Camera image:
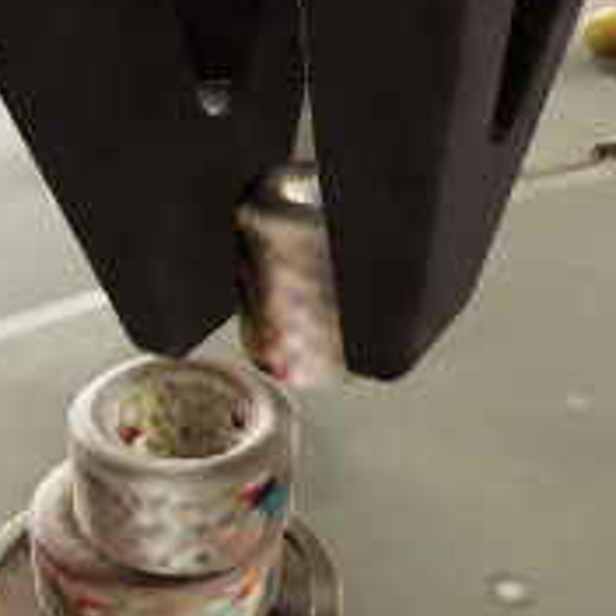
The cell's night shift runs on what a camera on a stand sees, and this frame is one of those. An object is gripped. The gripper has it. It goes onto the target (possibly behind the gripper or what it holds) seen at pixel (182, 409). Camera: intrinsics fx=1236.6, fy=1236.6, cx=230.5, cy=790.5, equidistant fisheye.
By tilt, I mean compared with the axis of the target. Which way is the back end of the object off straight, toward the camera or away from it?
Away from the camera, by 2°.
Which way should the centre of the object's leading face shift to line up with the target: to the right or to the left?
left
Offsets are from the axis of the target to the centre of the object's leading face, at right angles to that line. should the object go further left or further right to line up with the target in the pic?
further left
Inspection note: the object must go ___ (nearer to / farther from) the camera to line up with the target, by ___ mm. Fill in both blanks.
Nearer to, 2.5 mm
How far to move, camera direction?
2.5 mm toward the camera.
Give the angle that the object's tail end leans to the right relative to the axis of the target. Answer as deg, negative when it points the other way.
-4
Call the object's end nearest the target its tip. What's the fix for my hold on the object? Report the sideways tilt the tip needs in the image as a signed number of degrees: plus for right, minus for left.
-4°
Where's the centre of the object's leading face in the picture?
(320, 349)
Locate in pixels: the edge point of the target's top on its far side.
(189, 346)
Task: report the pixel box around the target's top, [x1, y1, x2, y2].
[67, 346, 299, 481]
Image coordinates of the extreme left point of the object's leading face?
(236, 350)
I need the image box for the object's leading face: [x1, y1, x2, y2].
[237, 309, 403, 393]
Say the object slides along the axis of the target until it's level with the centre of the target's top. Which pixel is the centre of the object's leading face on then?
(317, 393)
